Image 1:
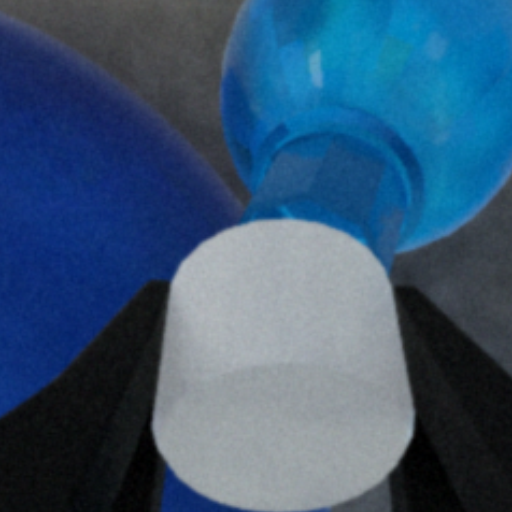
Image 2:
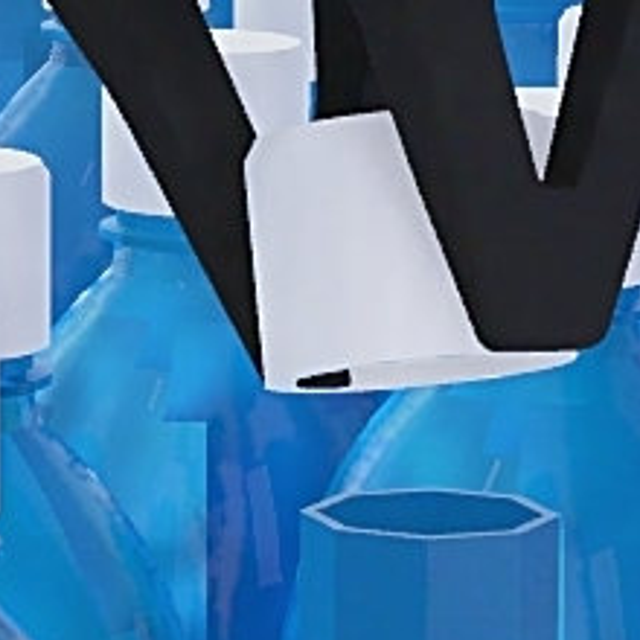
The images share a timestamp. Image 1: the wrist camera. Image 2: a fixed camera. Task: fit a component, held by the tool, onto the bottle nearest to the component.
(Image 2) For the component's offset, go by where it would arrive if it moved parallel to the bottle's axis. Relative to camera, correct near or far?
Far
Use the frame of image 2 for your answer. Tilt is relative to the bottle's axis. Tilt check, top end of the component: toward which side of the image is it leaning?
Left
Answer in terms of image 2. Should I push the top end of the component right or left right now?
Right
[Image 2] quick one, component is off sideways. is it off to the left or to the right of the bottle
to the left
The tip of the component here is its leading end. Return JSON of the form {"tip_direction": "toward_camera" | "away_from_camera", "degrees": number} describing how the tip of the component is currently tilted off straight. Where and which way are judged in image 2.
{"tip_direction": "toward_camera", "degrees": 16}
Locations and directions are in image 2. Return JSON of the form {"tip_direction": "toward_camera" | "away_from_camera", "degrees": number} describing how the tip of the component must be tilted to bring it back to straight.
{"tip_direction": "away_from_camera", "degrees": 16}
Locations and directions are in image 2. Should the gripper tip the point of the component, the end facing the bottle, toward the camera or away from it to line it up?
Away from it
